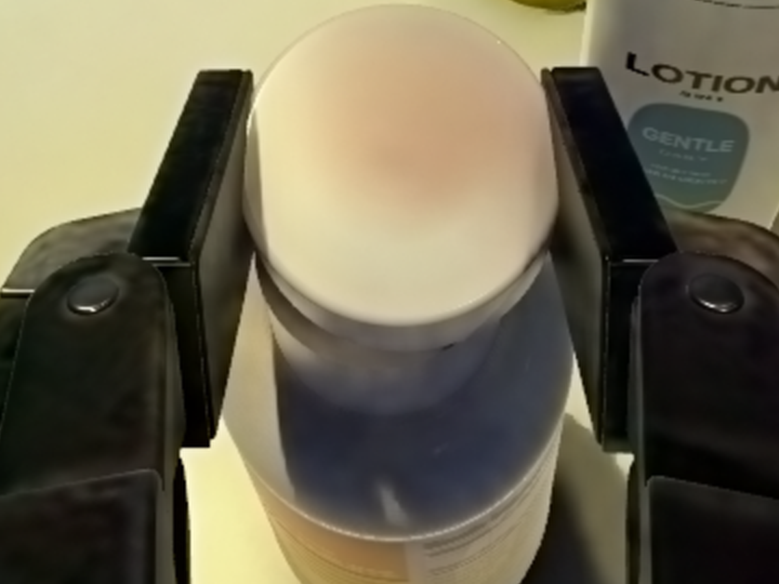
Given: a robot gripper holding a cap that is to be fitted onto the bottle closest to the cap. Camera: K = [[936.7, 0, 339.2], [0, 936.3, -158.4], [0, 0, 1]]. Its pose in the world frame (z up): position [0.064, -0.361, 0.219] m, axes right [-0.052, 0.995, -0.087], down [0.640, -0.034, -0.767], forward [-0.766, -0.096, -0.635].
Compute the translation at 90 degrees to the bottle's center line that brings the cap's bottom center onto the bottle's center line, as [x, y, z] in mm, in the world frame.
[0.5, -3.7, 0.0]

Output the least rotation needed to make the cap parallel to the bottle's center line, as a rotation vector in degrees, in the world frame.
[1, -11, 0]

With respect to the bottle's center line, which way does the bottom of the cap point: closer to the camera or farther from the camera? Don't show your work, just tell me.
Farther

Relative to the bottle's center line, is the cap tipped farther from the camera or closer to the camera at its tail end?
Closer

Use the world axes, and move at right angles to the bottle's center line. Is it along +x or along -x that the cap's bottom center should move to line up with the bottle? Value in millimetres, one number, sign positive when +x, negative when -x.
0.5

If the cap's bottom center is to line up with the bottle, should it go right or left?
Left

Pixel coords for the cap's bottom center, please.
(400, 181)

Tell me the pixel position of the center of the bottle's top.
(378, 235)

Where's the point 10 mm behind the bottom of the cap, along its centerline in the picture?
(397, 152)

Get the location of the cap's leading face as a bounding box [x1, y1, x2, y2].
[248, 42, 556, 352]

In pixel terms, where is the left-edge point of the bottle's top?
(253, 247)

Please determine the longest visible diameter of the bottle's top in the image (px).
251

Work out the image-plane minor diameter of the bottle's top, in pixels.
239

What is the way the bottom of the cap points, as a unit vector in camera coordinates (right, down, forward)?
[0.08, 0.63, 0.77]

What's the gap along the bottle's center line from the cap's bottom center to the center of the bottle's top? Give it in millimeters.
13.0 mm

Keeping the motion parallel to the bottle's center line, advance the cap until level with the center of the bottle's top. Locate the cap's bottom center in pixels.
(404, 231)

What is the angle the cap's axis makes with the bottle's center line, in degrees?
11
